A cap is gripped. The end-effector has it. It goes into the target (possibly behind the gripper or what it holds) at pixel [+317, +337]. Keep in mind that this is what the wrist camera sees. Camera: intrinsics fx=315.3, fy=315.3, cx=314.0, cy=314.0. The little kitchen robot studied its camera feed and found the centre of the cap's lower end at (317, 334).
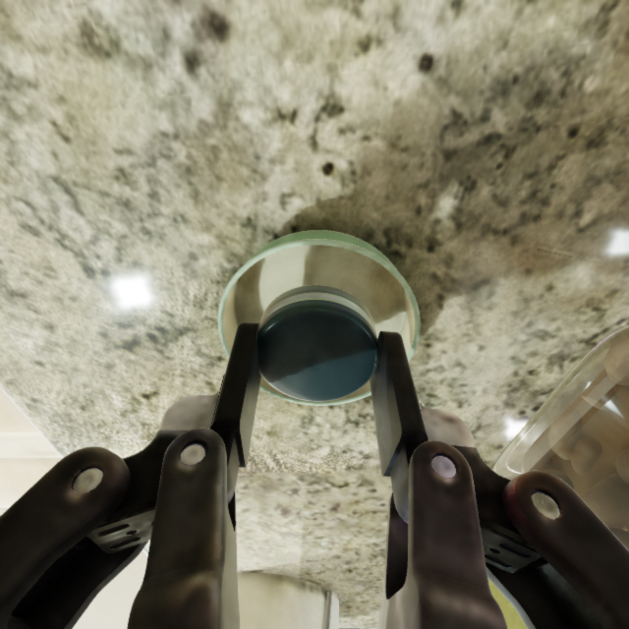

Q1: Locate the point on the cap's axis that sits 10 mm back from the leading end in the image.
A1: (316, 353)

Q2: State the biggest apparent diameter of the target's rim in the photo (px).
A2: 193

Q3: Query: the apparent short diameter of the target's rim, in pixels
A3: 157

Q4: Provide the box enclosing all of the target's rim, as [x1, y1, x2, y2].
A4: [223, 246, 415, 403]

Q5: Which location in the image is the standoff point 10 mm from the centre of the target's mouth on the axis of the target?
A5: (316, 355)

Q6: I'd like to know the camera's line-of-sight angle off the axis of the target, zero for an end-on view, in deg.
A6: 37

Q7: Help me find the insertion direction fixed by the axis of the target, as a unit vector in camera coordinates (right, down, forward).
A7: [0.04, -0.54, 0.84]

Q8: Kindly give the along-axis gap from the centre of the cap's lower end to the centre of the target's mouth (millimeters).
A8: 3.2

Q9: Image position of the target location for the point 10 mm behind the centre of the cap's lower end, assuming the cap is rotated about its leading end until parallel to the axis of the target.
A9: (315, 353)

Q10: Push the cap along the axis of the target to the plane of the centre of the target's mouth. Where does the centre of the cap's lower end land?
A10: (317, 329)

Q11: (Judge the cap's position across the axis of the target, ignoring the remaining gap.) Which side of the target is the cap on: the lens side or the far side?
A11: the lens side

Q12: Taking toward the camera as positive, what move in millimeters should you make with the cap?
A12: -3.5 mm

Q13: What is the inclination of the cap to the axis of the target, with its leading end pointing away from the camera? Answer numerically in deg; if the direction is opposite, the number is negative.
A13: -1

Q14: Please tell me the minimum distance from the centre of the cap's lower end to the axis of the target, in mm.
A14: 3.5
